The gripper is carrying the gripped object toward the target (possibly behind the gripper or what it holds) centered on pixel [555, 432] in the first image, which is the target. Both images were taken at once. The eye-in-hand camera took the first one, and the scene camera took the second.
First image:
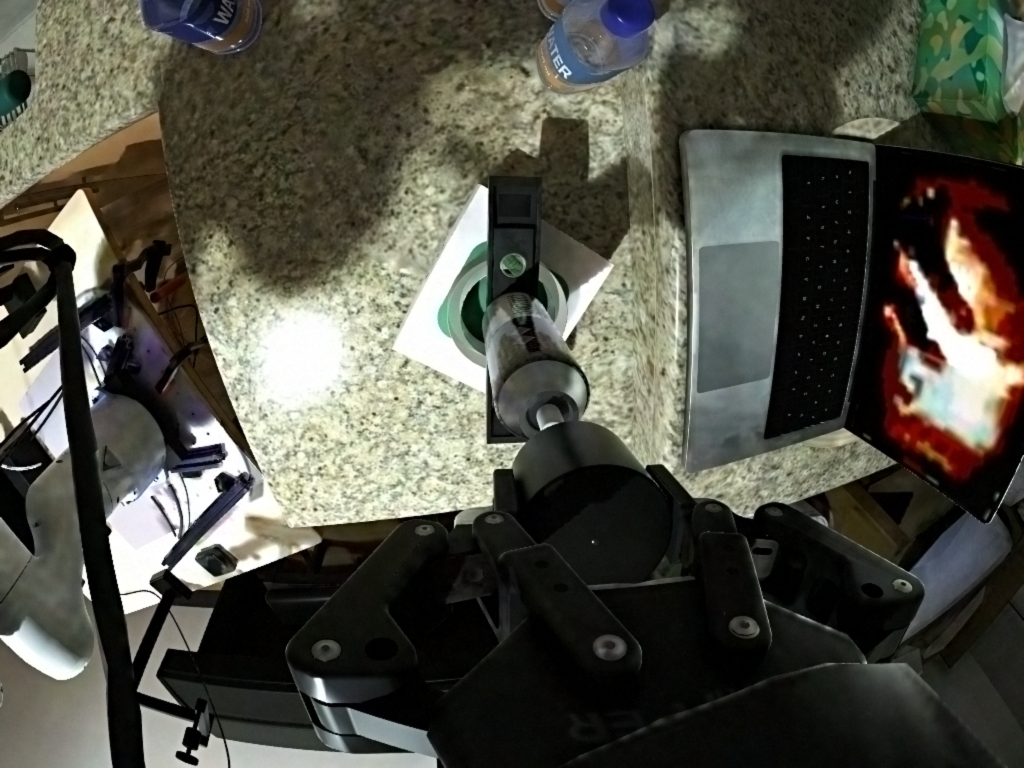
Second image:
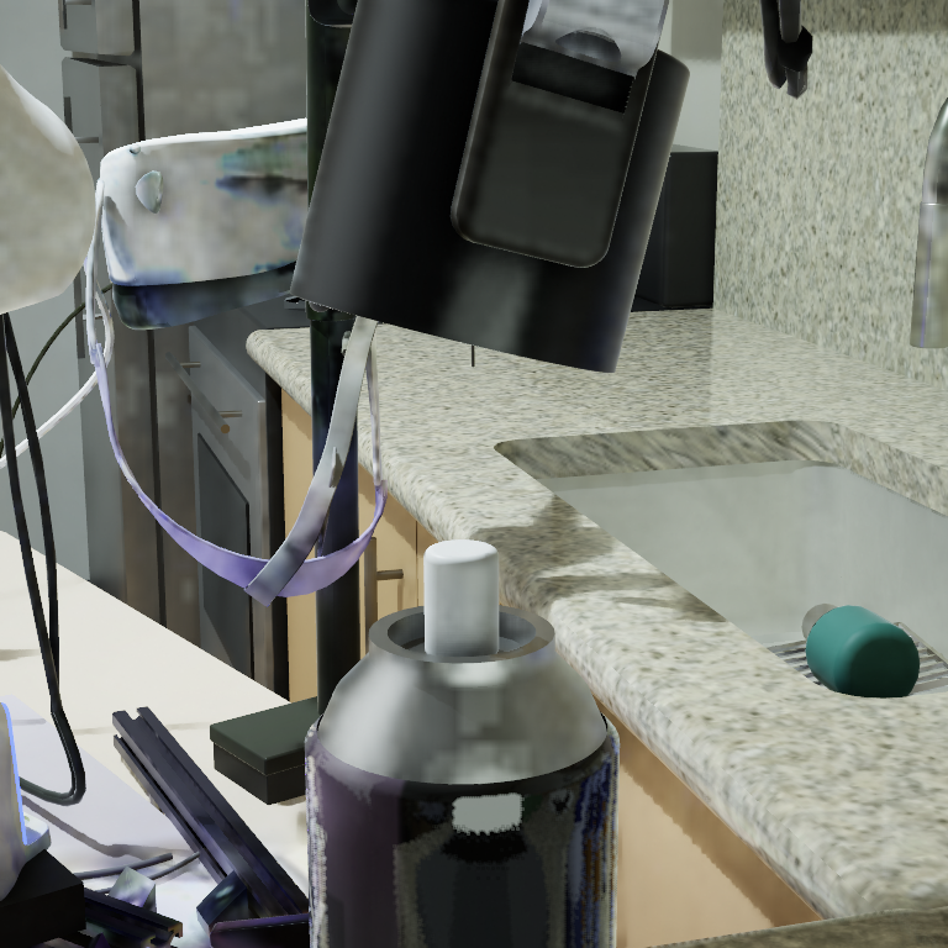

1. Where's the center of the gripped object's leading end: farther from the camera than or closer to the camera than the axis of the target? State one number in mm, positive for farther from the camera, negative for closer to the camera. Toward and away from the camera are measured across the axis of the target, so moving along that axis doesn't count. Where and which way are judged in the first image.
2

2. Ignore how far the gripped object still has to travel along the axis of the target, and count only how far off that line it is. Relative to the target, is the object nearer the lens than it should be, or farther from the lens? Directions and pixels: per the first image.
Farther

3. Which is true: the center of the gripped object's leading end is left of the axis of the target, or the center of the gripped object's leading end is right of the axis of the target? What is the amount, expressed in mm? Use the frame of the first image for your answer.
0 mm

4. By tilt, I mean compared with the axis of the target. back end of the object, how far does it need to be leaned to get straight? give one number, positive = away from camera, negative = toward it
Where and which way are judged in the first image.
+16°

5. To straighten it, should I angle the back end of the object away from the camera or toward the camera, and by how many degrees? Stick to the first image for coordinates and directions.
Away from the camera, 16 degrees
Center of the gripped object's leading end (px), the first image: (572, 481)
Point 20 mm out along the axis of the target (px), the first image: (564, 457)
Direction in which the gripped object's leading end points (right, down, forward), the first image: [-0.04, -0.20, 0.98]
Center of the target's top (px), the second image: (461, 548)
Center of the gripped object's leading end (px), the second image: (452, 333)
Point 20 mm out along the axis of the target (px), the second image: (461, 425)
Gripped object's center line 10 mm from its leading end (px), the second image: (468, 269)
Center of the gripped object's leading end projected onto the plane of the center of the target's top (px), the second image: (452, 549)
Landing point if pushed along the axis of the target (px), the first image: (556, 435)

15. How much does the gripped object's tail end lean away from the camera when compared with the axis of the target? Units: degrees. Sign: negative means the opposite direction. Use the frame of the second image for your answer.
7

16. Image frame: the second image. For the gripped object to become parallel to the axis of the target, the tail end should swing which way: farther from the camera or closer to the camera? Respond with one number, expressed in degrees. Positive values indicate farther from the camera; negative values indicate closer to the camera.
-7
